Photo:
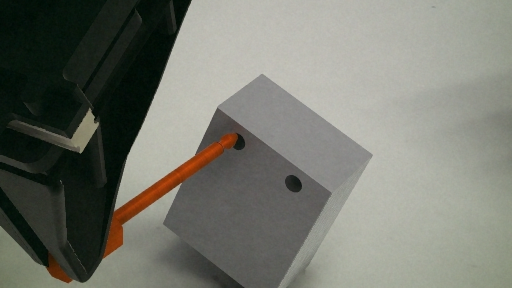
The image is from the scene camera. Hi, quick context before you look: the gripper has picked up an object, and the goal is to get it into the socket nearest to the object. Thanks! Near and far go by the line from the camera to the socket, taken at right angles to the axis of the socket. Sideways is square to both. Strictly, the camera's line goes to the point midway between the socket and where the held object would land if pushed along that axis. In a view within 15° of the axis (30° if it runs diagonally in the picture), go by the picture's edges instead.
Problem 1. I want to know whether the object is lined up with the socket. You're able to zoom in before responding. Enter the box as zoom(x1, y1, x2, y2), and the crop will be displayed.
zoom(180, 90, 280, 190)
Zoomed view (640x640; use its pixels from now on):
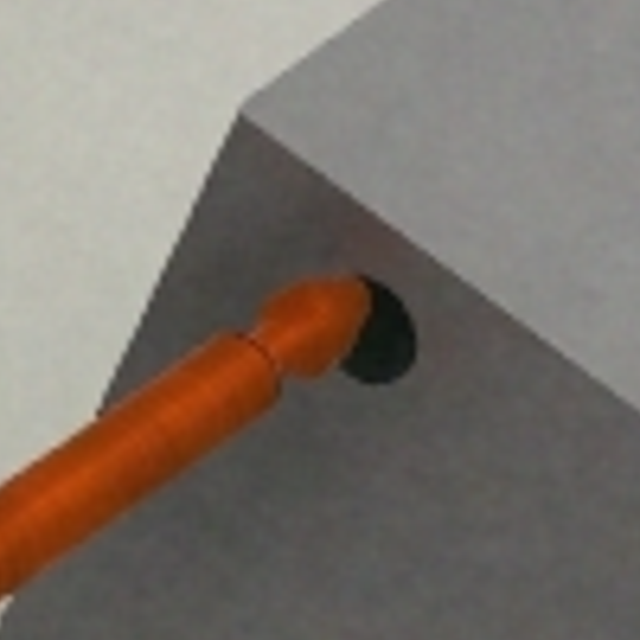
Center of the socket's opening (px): [364, 328]
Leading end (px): [357, 293]
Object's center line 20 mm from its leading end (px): [152, 436]
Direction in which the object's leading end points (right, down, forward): [0.53, -0.39, 0.75]
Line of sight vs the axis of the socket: 42 degrees
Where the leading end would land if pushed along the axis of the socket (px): [372, 281]
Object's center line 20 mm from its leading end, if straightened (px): [160, 446]

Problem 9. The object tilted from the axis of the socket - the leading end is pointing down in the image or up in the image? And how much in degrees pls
2 degrees down

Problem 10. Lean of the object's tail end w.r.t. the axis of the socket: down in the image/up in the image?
Up

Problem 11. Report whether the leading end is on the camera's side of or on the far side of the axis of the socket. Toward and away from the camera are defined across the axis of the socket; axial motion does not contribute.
Camera's side

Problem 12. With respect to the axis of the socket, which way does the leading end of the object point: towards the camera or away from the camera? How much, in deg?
0 degrees
